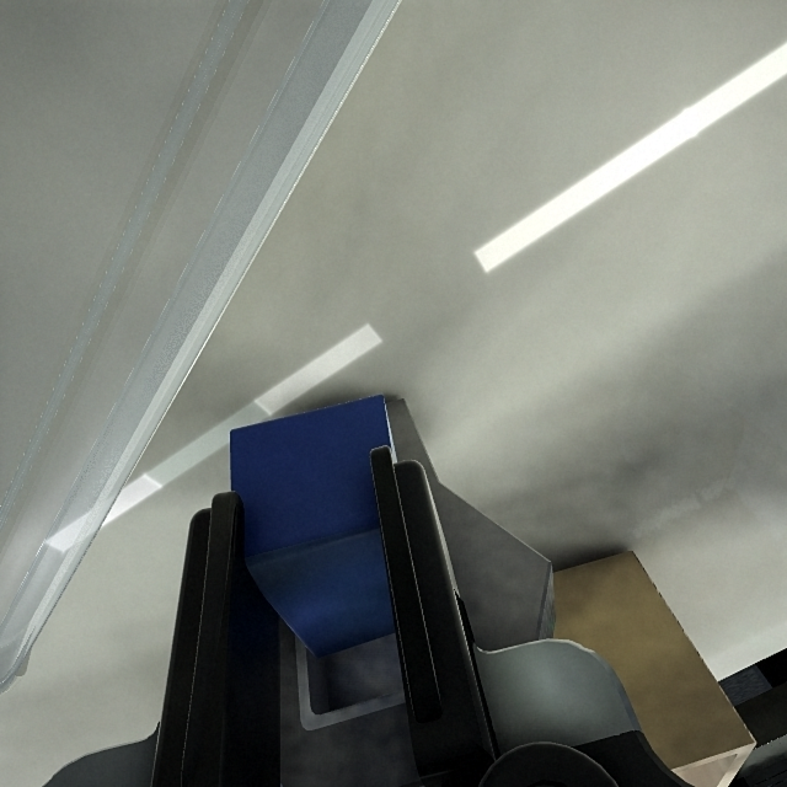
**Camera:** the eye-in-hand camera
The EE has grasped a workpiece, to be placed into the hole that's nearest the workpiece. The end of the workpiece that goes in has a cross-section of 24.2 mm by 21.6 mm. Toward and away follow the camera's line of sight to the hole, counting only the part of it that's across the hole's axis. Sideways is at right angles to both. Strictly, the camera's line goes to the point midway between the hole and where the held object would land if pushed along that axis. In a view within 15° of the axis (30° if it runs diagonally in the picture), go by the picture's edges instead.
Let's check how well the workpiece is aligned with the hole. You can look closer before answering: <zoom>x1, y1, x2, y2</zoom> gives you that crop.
<zoom>160, 357, 590, 787</zoom>
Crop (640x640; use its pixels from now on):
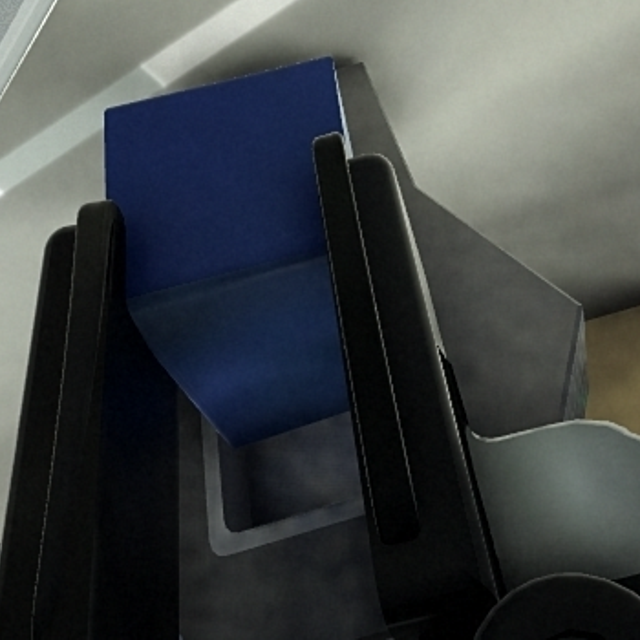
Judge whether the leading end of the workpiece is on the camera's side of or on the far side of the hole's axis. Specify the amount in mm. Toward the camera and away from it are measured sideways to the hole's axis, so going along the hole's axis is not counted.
far side, 5.1 mm
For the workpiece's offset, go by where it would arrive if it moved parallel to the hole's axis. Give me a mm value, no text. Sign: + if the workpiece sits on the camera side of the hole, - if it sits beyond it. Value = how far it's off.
-5.1
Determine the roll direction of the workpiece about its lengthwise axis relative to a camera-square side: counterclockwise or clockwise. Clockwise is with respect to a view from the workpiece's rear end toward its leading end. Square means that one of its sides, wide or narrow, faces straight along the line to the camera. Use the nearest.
clockwise
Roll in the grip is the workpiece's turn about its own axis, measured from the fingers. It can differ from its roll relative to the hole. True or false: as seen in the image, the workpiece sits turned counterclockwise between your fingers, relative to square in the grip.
True
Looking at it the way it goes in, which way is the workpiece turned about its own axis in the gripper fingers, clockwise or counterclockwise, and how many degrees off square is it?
4° counterclockwise
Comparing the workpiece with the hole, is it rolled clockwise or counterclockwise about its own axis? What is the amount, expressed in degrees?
counterclockwise, 1°
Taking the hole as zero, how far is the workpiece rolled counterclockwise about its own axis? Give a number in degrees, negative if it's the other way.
1
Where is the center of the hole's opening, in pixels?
[321, 379]
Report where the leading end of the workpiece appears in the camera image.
[304, 327]
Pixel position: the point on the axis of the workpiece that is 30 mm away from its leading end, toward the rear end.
[222, 153]
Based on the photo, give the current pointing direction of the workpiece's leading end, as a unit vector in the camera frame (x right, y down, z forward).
[0.22, 0.73, 0.65]
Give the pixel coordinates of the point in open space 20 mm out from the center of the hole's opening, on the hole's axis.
[275, 276]
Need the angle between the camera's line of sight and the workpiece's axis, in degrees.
35°
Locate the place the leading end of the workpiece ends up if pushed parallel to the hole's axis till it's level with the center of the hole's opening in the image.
[310, 340]
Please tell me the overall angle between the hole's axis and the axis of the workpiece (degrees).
1°
